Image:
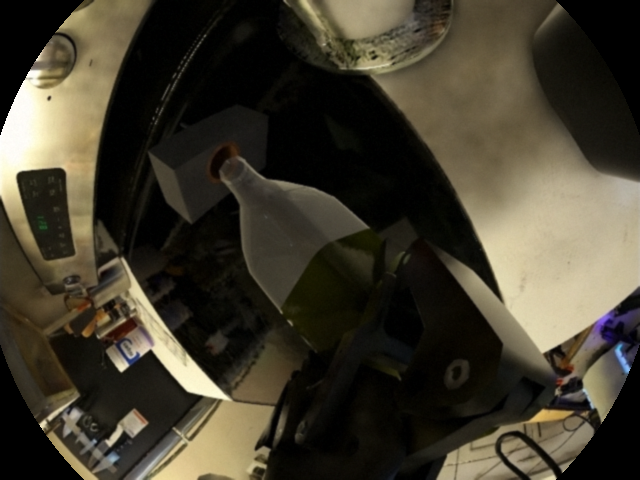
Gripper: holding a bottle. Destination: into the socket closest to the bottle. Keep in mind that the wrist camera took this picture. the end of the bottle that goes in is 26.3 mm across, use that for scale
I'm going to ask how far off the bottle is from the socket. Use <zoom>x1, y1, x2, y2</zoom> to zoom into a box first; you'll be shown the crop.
<zoom>180, 90, 340, 250</zoom>
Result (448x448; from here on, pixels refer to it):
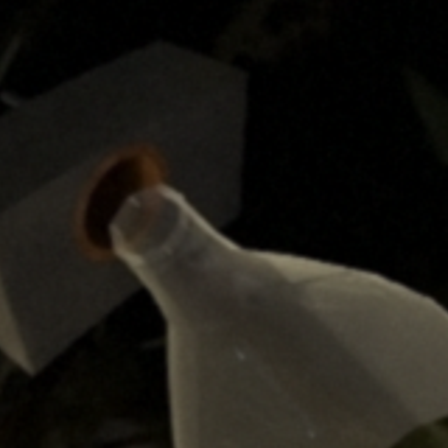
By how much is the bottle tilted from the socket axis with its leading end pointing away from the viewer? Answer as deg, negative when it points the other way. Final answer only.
12.2
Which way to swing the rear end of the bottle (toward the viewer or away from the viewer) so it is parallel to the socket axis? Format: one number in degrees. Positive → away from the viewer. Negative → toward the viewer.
12.2
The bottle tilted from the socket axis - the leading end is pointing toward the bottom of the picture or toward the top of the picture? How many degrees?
up, 10.8 deg
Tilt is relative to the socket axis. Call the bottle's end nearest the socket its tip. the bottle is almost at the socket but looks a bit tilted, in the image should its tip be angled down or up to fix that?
its tip should be angled down.
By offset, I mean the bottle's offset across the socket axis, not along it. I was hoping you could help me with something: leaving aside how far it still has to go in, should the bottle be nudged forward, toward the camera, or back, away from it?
forward
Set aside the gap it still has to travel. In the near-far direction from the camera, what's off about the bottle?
It's too far from the camera.
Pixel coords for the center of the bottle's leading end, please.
[147, 222]
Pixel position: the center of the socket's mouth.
[123, 203]
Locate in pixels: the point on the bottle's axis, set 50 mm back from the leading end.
[239, 321]
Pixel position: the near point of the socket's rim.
[94, 186]
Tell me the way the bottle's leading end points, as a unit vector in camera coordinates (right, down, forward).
[-0.67, -0.66, 0.34]
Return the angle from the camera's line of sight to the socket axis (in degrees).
50.6 deg
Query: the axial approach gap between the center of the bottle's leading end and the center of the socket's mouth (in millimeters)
9.3 mm
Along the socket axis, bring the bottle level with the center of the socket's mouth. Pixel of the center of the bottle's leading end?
[126, 210]
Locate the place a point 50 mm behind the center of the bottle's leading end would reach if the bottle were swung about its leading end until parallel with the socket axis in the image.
[279, 301]
